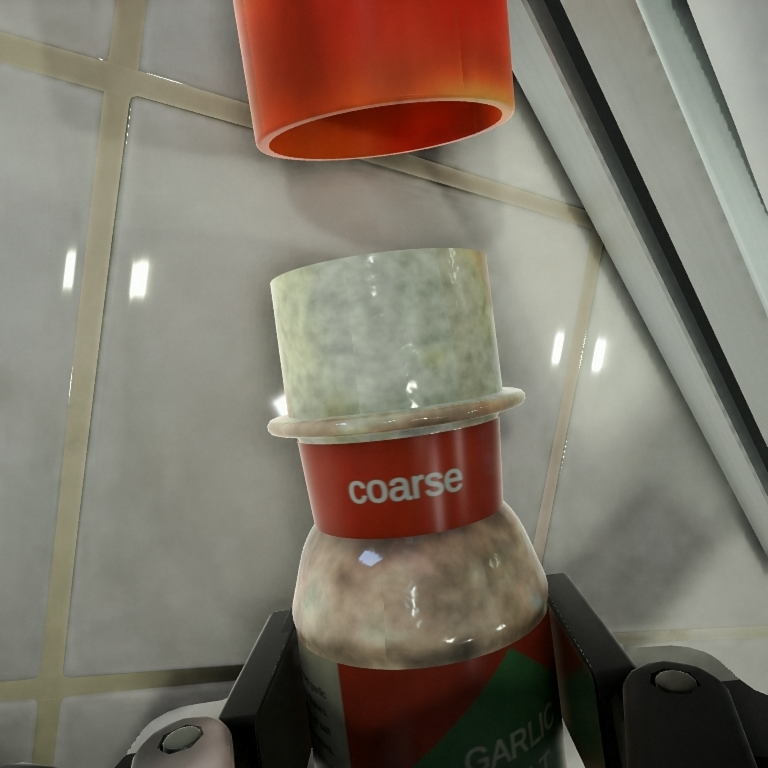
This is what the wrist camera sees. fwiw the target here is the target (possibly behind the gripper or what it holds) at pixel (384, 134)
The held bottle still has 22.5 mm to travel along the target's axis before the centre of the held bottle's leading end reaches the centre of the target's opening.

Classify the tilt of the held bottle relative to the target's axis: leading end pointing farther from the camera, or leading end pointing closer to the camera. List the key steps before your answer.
If it were straight, the held bottle would be seen about 91° from end-on
It's seen about 81° from end-on
Its tail end leans 91 - 81 = 10° closer to the camera, so its leading end points farther from the camera
So: farther

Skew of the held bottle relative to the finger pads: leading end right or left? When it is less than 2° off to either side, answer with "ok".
ok

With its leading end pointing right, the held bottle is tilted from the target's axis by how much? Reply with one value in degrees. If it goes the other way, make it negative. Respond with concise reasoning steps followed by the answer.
Leading end at [378, 272]
50 mm back along its center line: [413, 552]
If it were straight, that would be at [411, 534]
The difference has a component of 1.0 px right
At about 5.38 px/mm, that's 1.0 / 5.38 = 0.2 mm
Its tail end leans asin(0.2 / 50) = 0° that way
So: 0
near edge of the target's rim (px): [384, 104]
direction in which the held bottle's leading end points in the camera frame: [-0.13, -0.99, -0.03]
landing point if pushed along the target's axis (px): [361, 138]
